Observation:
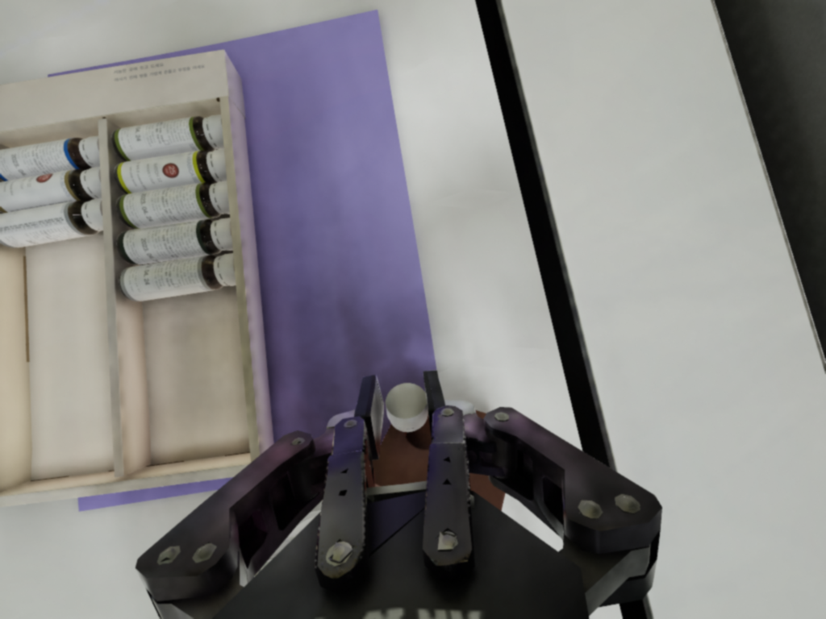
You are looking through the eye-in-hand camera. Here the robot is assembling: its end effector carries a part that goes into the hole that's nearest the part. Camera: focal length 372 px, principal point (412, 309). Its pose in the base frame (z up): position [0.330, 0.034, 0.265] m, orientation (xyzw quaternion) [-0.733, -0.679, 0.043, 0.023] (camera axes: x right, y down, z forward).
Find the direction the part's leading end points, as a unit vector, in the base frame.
[0.66, 0.00, -0.75]
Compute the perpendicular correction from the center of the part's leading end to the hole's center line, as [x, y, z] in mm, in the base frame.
[2.8, 8.5, 2.6]
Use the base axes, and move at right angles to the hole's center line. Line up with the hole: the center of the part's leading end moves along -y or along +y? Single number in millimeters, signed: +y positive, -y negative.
8
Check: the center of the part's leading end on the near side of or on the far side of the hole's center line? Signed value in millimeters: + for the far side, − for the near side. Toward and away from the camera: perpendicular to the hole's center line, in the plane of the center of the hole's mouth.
4
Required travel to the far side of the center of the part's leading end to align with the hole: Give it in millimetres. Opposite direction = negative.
-4
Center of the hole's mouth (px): (425, 429)
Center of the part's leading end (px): (408, 414)
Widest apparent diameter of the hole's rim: 43 px
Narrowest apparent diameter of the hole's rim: 39 px
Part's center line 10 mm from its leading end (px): (406, 403)
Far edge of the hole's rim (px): (423, 410)
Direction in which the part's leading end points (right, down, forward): [0.08, 0.73, 0.68]
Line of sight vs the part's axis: 31°
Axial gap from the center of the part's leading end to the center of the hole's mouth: 10 mm
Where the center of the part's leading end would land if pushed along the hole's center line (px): (410, 424)
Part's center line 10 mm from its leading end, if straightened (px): (406, 403)
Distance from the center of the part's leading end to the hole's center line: 9 mm
